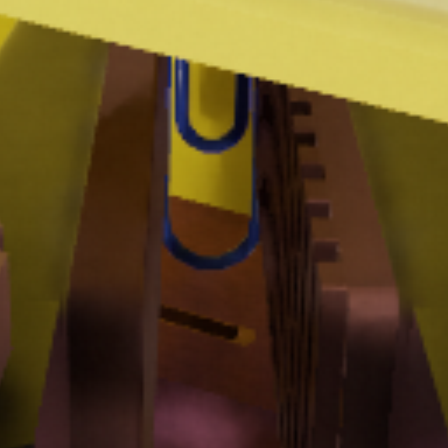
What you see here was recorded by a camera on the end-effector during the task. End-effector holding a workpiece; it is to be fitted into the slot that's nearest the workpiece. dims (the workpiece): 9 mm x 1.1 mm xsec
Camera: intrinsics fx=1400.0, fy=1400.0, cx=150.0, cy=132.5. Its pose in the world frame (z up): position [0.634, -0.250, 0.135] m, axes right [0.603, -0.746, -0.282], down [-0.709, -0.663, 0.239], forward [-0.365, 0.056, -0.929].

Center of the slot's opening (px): [177, 316]
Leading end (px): [209, 270]
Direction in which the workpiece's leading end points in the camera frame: [-0.01, 0.99, 0.10]
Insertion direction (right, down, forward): [-0.17, 0.94, 0.29]
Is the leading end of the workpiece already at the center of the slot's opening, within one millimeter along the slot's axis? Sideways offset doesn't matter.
No
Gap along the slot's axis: 5 mm
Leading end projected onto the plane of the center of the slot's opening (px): [198, 322]
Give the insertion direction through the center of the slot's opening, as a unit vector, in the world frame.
[-0.88, -0.48, 0.00]
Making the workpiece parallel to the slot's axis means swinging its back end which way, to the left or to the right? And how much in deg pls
Right, 10°
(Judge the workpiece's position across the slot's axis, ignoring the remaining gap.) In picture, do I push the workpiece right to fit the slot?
No
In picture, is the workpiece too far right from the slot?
Yes
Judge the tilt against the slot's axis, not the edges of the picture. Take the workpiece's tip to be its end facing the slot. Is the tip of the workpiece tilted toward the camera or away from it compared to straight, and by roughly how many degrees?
Toward the camera, 11°
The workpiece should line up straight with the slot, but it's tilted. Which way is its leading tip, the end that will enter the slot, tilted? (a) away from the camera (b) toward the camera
b
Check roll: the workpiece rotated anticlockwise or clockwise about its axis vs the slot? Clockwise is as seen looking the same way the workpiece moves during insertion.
Anticlockwise
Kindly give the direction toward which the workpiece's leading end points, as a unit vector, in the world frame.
[-0.75, -0.64, 0.15]
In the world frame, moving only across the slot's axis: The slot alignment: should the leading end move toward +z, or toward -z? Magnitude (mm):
0 mm
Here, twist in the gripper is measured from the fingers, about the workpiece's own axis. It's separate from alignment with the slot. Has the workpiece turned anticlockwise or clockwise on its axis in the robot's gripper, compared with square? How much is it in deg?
Clockwise, 4°
